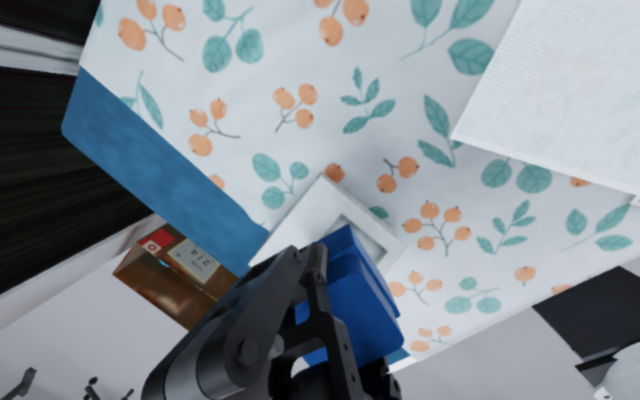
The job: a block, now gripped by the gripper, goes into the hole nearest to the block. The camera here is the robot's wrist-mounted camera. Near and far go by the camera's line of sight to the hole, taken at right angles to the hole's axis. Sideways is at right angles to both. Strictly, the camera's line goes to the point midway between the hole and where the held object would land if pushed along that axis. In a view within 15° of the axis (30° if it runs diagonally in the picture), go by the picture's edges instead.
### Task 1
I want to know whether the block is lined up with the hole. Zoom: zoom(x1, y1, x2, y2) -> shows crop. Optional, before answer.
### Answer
zoom(190, 150, 400, 360)
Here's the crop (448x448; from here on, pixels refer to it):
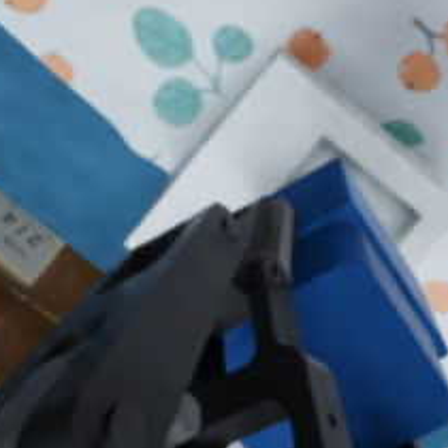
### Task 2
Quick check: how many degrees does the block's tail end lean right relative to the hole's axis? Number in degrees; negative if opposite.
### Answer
-9
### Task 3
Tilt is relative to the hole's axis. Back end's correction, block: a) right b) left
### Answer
a
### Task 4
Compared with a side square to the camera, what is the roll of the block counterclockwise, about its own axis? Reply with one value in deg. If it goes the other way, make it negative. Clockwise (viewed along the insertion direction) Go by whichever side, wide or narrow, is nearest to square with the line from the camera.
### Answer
28
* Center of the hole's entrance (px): (331, 227)
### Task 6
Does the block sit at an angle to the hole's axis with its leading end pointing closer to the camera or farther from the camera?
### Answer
Closer
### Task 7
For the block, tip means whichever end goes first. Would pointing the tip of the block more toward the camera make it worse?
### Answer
Yes
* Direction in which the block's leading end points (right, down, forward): [0.03, -0.26, 0.97]
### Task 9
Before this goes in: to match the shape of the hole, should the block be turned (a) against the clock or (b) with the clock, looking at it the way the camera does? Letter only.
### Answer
a
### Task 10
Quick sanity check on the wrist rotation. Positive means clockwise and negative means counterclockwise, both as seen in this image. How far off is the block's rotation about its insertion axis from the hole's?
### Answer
18°
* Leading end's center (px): (309, 258)
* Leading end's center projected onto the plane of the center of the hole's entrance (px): (298, 225)
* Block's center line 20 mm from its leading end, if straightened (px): (317, 282)
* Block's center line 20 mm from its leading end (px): (311, 291)
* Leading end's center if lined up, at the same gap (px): (349, 260)
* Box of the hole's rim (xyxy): [236, 133, 423, 317]
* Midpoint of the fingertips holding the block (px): (318, 298)
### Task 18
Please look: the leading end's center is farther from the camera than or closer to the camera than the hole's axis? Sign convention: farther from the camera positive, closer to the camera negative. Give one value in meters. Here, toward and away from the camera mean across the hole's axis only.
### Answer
-0.007
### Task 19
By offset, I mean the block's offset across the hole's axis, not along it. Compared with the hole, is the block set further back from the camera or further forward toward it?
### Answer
Further forward
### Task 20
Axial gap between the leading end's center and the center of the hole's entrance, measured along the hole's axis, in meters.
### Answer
Unclear from this far: about 0.029 to 0.052 m. A closer look would help.
